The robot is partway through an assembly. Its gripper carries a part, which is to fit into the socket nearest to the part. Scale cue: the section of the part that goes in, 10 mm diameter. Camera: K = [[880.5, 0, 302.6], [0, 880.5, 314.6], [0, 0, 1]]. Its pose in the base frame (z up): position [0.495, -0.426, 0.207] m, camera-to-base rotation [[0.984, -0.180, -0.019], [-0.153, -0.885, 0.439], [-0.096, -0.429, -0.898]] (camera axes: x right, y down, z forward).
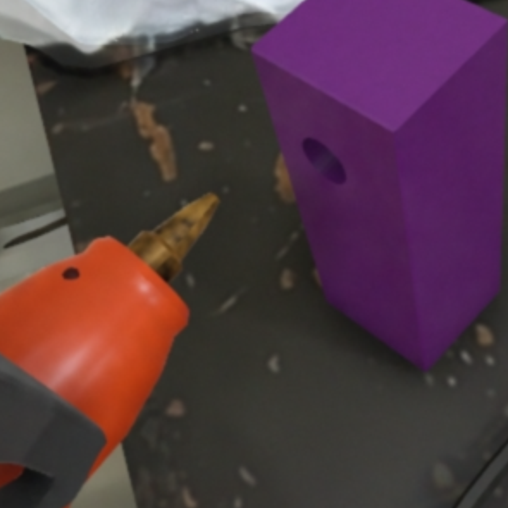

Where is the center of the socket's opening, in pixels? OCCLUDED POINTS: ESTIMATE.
(324,161)
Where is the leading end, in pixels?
(215,197)
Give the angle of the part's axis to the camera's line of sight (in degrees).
77
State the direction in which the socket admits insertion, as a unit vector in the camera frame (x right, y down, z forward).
[0.68, -0.69, 0.26]
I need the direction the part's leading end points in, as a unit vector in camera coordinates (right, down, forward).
[0.66, -0.72, 0.20]
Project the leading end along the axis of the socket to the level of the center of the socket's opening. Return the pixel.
(290,126)
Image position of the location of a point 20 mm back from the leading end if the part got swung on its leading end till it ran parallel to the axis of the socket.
(136,270)
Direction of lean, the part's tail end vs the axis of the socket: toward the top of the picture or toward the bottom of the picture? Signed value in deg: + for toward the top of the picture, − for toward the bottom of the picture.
-2
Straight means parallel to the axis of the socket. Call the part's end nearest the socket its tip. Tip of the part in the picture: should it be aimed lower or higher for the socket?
lower
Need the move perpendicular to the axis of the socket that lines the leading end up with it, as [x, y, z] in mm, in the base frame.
[5.0, -6.4, -4.2]
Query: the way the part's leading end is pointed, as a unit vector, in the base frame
[0.78, 0.62, 0.06]
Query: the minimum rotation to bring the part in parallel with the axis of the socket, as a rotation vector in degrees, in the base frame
[-2, 3, 0]
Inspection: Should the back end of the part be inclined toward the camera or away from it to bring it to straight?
The back end should be inclined 3° toward the camera.
